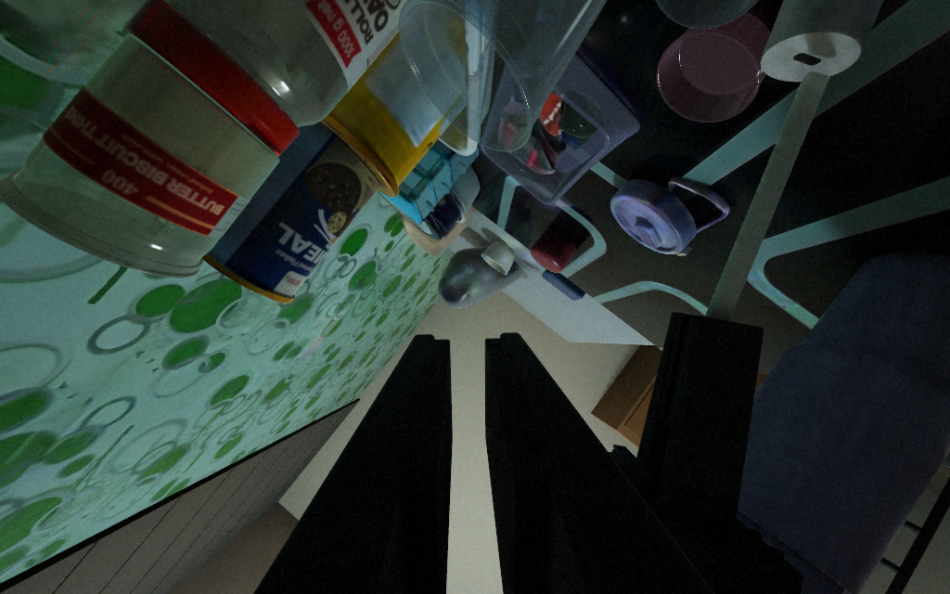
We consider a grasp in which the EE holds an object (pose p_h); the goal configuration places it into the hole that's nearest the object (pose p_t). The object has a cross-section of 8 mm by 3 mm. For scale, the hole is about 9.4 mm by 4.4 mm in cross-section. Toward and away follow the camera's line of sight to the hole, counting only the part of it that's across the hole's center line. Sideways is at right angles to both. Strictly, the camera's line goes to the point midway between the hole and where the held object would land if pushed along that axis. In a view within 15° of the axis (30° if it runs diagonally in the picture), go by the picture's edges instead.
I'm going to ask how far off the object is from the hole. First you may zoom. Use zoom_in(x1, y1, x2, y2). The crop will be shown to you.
zoom_in(740, 10, 890, 160)
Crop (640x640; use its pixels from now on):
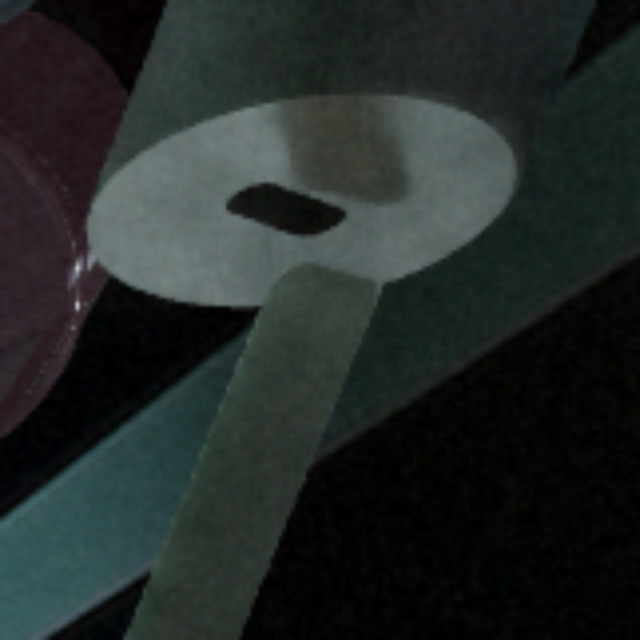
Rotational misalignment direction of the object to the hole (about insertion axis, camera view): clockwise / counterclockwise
counterclockwise
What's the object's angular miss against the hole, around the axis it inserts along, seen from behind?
10 degrees counterclockwise
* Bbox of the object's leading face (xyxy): [274, 261, 381, 304]
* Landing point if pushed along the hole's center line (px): (362, 198)
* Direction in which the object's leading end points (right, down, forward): [0.39, -0.92, 0.02]
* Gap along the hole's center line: 7.4 mm
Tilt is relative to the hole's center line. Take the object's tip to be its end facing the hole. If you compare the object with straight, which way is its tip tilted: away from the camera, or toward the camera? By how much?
Away from the camera, 9 degrees
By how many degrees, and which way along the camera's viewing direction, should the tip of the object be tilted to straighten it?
9° toward the camera
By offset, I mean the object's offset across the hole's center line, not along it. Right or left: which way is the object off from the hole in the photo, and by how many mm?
Right, 5.0 mm
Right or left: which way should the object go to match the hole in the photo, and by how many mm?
Left, 5.0 mm
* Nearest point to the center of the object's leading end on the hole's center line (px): (251, 293)
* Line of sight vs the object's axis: 50°
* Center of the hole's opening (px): (285, 210)
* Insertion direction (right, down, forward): [0.31, -0.95, -0.11]
